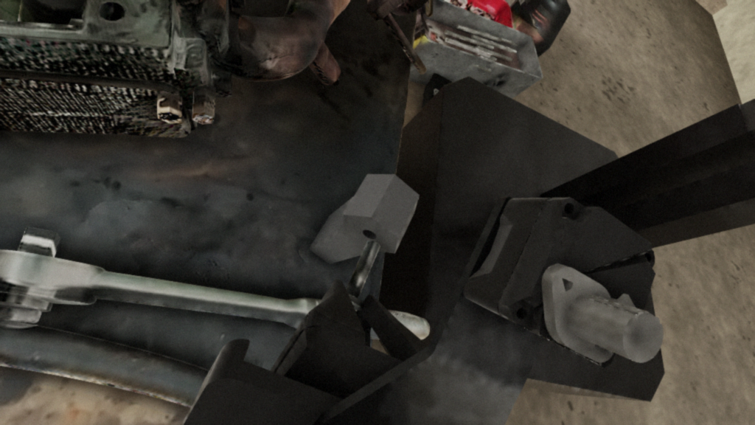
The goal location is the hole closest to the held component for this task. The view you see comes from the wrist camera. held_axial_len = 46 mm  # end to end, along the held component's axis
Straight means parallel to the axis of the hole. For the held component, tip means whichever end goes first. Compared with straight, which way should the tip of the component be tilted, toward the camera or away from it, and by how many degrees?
Away from the camera, 4°
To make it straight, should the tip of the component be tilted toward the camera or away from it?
The tip should be tilted 4° away from the camera.
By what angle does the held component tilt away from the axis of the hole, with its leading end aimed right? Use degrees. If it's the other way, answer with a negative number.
-4
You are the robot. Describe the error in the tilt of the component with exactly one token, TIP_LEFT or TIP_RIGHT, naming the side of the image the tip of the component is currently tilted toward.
TIP_LEFT
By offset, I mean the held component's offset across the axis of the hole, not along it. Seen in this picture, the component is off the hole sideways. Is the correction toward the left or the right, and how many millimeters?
Toward the left, 4.6 mm
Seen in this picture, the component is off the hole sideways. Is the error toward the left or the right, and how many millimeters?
Toward the right, 4.6 mm
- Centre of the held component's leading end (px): (373, 243)
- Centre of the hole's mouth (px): (369, 234)
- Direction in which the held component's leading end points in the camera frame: [0.37, -0.82, 0.44]
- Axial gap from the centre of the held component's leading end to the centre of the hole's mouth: 4.0 mm
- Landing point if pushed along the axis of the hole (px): (376, 238)
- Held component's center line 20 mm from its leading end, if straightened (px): (358, 273)
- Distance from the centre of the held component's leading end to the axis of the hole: 4.6 mm
